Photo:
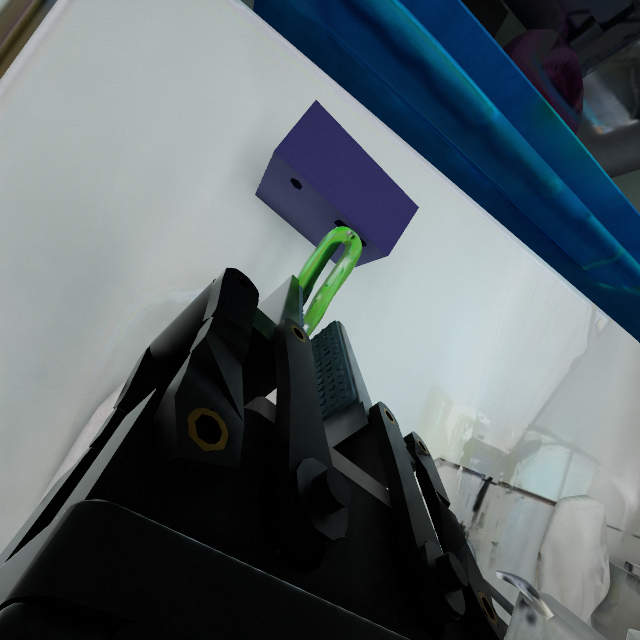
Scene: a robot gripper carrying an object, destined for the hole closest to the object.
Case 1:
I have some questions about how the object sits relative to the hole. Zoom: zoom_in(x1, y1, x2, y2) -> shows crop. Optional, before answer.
zoom_in(270, 160, 440, 330)
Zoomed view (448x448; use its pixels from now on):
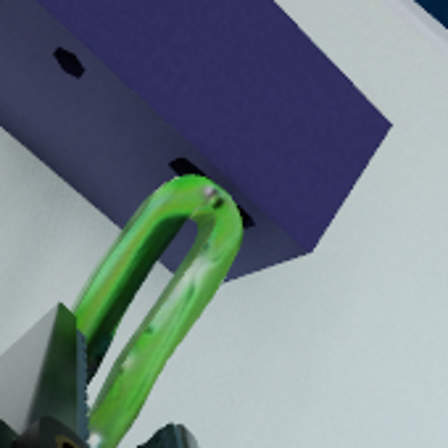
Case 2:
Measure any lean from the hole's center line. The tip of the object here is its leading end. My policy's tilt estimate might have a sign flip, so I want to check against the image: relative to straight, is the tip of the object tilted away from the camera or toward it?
The tip is tilted away from the camera.
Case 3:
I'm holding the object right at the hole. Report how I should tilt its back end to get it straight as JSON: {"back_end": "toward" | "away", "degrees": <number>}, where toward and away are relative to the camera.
{"back_end": "away", "degrees": 3}
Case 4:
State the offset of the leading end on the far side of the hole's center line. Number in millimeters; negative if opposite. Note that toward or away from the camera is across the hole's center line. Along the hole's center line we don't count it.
-13
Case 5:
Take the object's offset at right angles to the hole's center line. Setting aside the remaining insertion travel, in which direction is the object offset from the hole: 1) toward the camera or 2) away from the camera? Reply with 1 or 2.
1
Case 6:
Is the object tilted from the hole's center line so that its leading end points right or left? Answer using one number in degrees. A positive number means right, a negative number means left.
-1
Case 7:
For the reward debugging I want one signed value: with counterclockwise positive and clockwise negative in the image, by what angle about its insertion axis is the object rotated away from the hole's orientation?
4°
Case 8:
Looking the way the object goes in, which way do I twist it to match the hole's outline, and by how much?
Clockwise, 4°
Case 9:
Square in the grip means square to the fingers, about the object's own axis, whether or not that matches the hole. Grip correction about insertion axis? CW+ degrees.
+10°
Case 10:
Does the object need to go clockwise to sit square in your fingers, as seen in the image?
Yes
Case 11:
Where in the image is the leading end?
[214, 192]
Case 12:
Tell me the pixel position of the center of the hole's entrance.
[212, 194]
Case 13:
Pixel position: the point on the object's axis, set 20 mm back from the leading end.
[168, 262]
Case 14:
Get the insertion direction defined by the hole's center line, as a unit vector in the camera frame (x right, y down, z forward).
[0.54, -0.81, 0.22]
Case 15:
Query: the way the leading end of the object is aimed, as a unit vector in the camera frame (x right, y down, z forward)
[0.51, -0.82, 0.27]
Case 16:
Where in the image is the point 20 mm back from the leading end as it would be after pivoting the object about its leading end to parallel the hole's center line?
[166, 263]
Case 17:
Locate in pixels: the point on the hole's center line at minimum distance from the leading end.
[198, 214]
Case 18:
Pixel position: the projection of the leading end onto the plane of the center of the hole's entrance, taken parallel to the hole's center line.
[229, 170]
